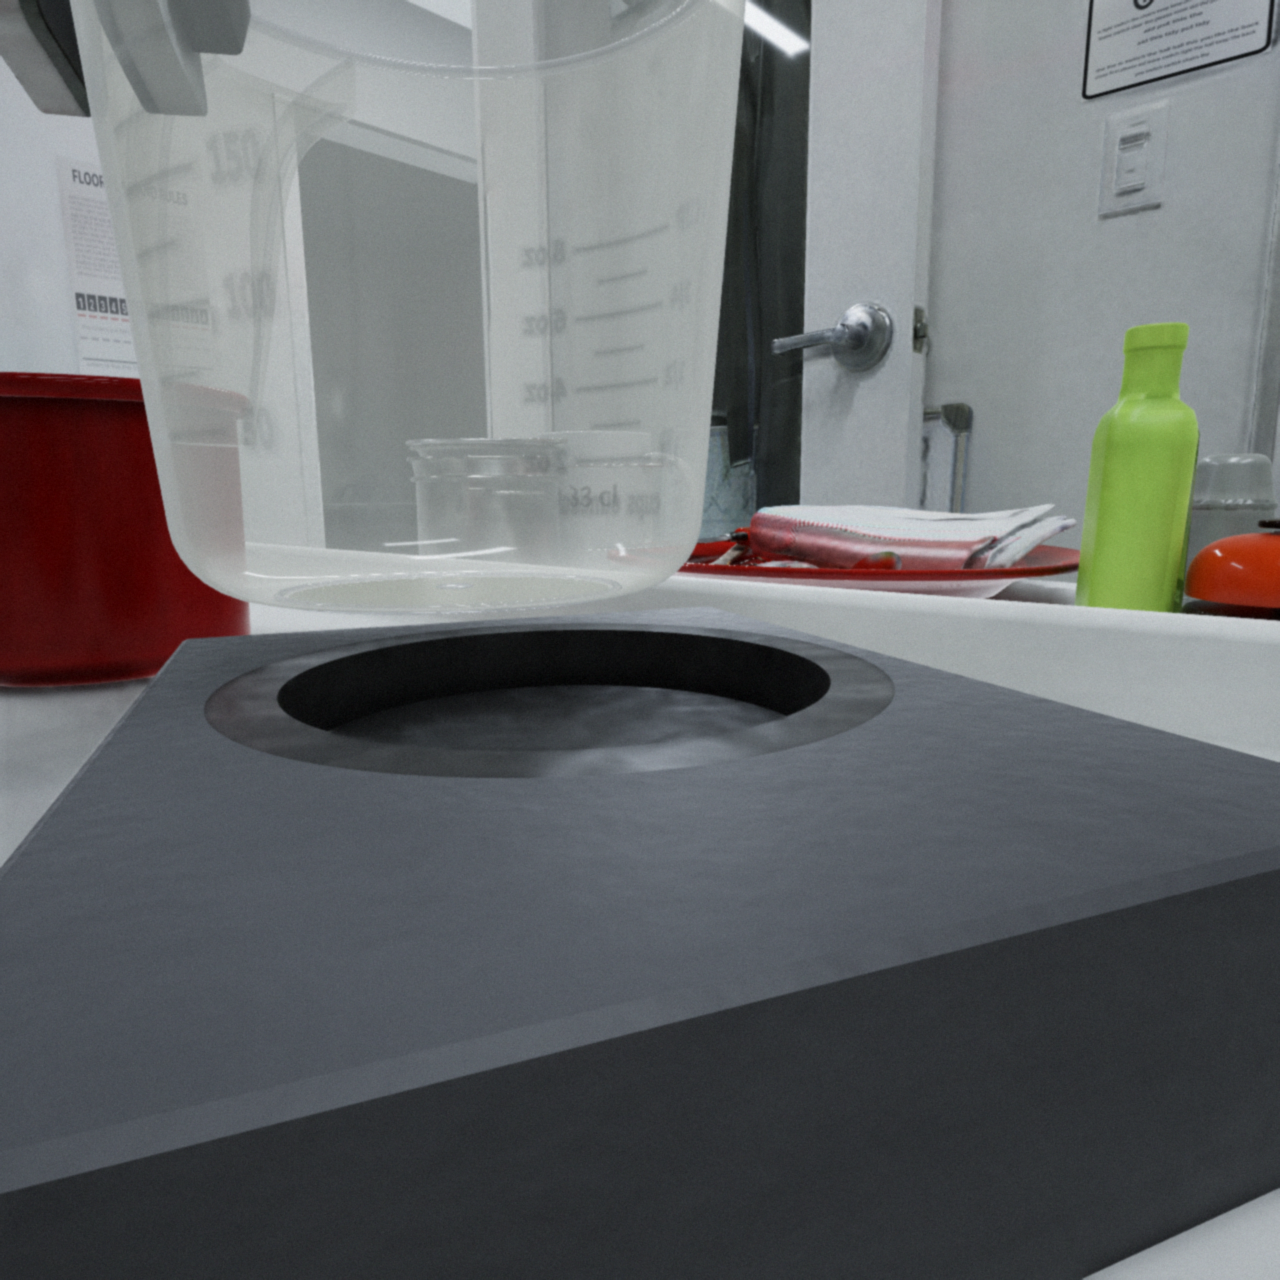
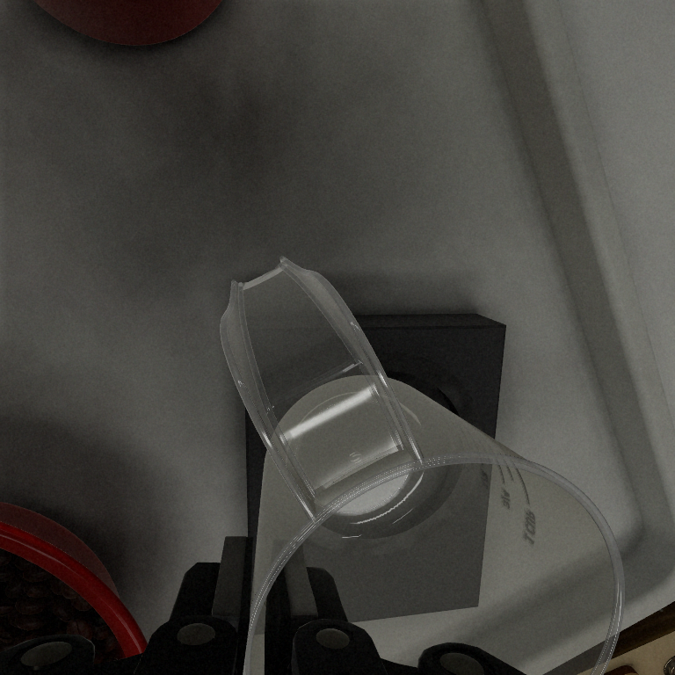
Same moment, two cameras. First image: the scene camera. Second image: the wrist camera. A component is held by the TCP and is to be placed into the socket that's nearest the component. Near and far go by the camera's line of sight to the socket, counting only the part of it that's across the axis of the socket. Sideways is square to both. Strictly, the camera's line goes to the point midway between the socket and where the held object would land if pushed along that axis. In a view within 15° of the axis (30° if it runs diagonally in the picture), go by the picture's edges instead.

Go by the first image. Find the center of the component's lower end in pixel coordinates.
(455, 593)
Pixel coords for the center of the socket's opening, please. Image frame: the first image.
(561, 671)
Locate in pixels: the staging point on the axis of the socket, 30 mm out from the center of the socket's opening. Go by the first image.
(556, 450)
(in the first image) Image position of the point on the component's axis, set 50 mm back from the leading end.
(439, 209)
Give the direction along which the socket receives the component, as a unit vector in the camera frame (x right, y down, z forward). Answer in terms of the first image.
[0.01, 0.99, 0.17]
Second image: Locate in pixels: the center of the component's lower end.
(355, 456)
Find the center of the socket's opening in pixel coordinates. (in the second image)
(380, 458)
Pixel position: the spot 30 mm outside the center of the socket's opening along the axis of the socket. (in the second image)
(403, 498)
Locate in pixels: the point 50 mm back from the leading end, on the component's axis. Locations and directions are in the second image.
(395, 537)
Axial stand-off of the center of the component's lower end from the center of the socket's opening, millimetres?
11 mm
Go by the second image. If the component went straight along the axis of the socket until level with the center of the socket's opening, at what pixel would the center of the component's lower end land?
(349, 443)
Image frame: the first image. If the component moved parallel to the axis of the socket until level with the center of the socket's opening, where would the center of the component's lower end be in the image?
(458, 669)
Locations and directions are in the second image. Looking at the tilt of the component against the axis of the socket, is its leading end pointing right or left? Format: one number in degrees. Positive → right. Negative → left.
-1
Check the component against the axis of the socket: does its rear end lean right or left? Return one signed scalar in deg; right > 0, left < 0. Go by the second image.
1
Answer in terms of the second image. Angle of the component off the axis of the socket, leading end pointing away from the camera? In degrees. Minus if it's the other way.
1
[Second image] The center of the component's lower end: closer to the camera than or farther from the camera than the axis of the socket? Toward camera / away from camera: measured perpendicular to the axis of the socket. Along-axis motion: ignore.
closer
